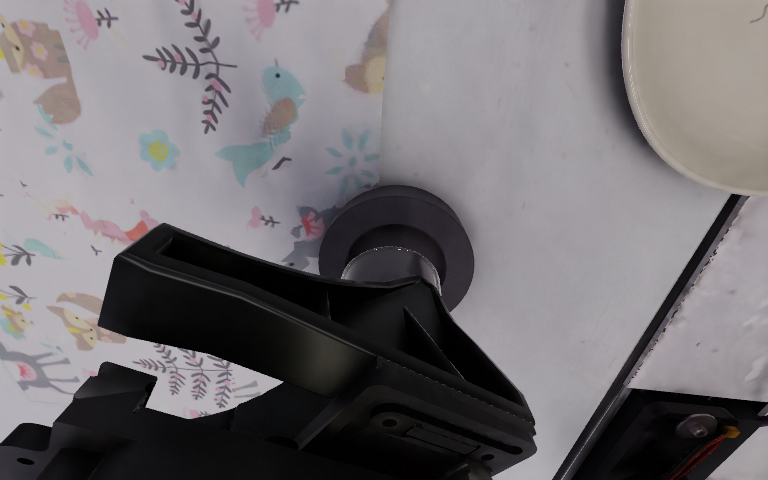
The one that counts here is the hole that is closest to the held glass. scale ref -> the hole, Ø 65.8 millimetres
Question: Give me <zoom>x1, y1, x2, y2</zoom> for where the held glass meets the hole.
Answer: <zoom>310, 150, 530, 370</zoom>
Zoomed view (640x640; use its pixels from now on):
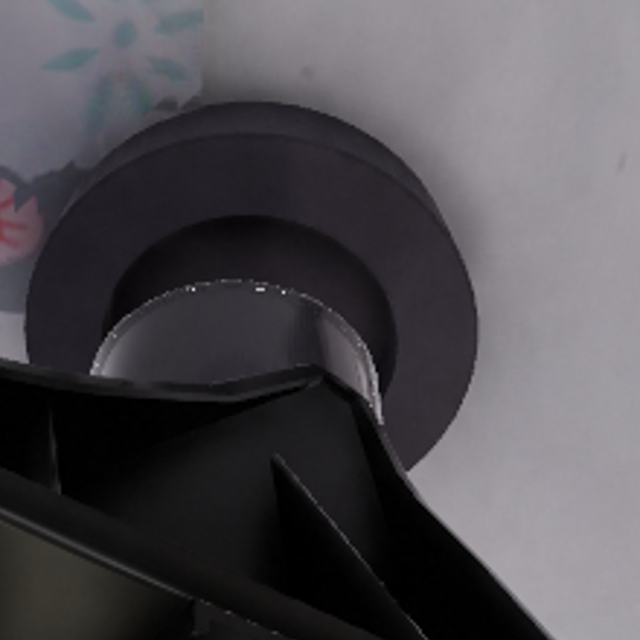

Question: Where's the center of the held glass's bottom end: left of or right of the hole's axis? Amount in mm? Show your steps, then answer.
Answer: Leading end at [232, 397], hole at [247, 351]
Gap along the axis ≈ 7.1 mm
Pushed straight in, it lands at [234, 379]
Its miss has a component of 12.4 px left
Scale that way ≈ 4.45 px/mm
Offset = 12.4 / 4.45 = 2.8 mm
=> left, 2.8 mm

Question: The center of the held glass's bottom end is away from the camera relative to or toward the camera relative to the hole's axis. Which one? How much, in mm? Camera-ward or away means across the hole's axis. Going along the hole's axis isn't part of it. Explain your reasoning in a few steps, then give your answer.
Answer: Leading end at [232, 397], hole at [247, 351]
Gap along the axis ≈ 7.1 mm
Pushed straight in, it lands at [234, 379]
Its miss has a component of 28.3 px away from the camera
Scale that way ≈ 3.78 px/mm
Offset = 28.3 / 3.78 = 7.5 mm
=> away, 7.5 mm

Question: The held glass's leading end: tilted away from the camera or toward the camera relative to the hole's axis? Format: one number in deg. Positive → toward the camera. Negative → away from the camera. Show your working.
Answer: If it were straight, the held glass would be seen about 35° from end-on
It's seen about 42° from end-on
Its back end leans 42 - 35 = 7° away from the camera, so its leading end points toward the camera
=> 7

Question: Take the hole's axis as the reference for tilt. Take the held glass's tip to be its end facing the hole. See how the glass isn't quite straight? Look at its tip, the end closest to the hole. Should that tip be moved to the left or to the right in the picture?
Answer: Right

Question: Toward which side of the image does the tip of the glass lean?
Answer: Left
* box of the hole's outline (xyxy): [101, 215, 397, 469]
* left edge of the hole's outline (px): [101, 343]
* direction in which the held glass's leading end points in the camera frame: [0.02, -0.54, 0.84]
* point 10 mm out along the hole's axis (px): [246, 376]
